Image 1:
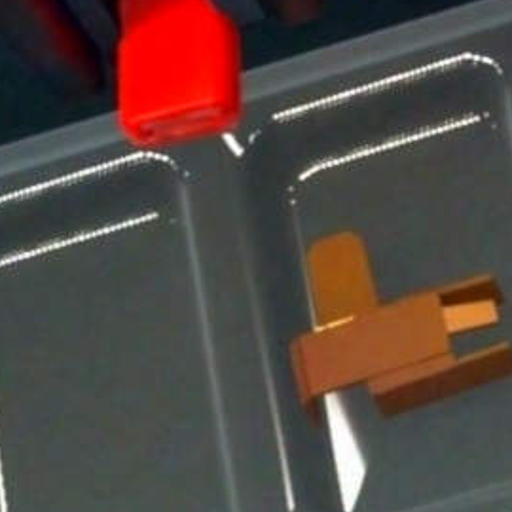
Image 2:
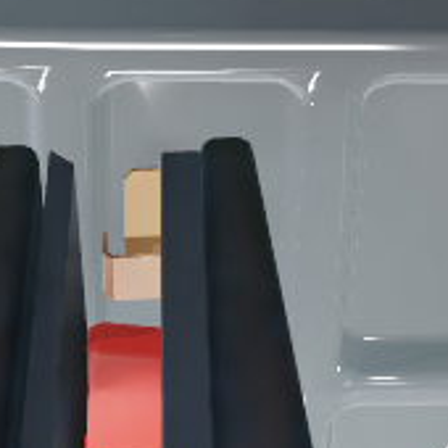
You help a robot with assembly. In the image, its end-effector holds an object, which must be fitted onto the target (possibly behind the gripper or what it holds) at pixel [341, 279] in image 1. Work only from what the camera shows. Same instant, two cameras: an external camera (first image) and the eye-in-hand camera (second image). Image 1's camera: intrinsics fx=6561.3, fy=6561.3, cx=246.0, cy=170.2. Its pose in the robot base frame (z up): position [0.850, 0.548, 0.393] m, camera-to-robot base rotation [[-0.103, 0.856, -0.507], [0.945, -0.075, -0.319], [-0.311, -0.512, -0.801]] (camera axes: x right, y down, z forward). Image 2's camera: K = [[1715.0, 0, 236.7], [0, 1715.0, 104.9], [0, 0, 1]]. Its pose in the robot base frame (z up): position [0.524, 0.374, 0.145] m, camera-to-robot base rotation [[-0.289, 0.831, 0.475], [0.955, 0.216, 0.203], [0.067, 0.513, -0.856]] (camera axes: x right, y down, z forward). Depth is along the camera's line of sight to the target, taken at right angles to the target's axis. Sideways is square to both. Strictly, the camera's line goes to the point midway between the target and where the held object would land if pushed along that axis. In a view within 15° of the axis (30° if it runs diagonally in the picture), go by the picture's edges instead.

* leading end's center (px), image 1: (190, 74)
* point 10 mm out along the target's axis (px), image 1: (299, 209)
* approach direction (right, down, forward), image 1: [0.31, 0.51, 0.80]
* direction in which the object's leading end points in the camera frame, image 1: [0.33, 0.49, 0.81]
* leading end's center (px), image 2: (127, 370)
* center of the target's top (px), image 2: (147, 203)
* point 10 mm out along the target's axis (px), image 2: (149, 264)
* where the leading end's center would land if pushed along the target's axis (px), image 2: (124, 190)
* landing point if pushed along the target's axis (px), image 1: (309, 270)

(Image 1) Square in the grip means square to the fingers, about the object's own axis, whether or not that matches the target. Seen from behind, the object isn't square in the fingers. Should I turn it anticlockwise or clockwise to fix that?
anticlockwise

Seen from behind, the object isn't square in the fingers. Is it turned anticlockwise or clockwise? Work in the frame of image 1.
clockwise

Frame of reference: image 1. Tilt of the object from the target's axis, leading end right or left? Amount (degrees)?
right, 2°

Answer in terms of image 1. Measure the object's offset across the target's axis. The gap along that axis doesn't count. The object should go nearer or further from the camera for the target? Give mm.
Nearer, 2.2 mm.

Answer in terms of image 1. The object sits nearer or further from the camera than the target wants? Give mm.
Further, 2.2 mm.
